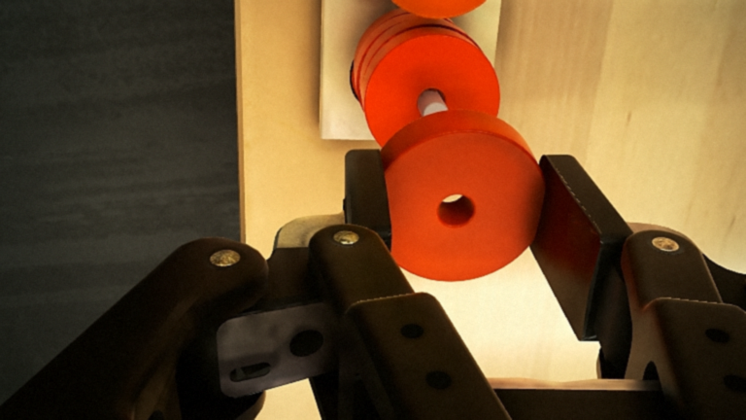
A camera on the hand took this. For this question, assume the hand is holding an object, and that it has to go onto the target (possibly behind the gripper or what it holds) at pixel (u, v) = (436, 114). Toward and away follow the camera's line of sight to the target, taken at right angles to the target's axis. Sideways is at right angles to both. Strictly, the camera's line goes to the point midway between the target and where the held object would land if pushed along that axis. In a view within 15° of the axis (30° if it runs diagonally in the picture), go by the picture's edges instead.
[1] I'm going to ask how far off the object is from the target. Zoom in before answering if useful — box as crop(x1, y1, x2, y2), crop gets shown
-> crop(340, 90, 580, 330)
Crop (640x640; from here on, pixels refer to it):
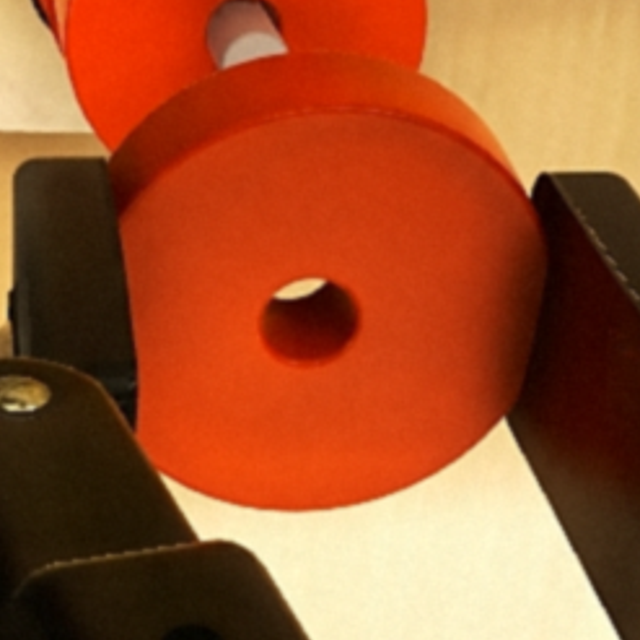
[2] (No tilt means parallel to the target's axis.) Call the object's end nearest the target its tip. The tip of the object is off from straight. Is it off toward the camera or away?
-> toward
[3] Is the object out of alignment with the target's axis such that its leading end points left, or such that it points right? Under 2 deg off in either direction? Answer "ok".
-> right
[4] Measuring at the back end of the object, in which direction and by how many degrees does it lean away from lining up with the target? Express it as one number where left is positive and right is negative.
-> +4.6°
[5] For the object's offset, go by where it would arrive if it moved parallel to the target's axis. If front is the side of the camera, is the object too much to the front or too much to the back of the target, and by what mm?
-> Too much to the back, 3.8 mm.
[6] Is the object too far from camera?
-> Yes
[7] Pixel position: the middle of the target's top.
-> (256, 65)
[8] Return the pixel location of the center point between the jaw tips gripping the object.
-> (303, 272)
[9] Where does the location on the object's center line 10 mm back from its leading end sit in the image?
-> (318, 320)
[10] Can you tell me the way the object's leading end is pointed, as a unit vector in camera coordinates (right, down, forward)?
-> [-0.06, -0.52, 0.85]
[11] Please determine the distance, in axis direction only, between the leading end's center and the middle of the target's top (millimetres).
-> 34.6 mm
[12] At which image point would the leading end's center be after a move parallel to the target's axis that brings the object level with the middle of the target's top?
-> (233, 119)
